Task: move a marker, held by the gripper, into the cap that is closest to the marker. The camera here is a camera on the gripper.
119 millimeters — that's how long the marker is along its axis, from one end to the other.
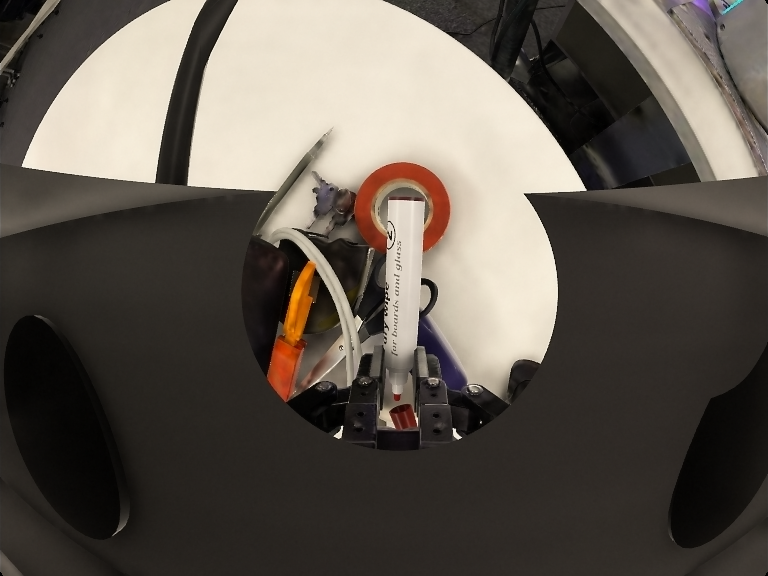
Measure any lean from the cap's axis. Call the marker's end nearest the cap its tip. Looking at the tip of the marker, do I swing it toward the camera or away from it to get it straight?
Toward
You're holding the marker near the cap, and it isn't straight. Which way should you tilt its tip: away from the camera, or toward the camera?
toward
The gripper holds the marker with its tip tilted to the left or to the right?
The tip is tilted to the left.
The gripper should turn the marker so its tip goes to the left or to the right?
So the tip goes to the right.
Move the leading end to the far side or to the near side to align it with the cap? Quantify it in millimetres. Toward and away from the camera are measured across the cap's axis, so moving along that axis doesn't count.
Far side, 1.9 mm
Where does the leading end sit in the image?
[396, 400]
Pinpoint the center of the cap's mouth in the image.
[400, 408]
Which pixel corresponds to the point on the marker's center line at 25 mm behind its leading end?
[399, 364]
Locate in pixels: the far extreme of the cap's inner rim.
[399, 405]
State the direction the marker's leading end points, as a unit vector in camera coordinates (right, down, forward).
[-0.03, 0.97, 0.23]
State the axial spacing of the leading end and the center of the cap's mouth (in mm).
6.5 mm
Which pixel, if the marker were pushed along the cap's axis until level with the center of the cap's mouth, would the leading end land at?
[400, 409]
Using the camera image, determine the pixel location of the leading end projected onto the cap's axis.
[397, 399]
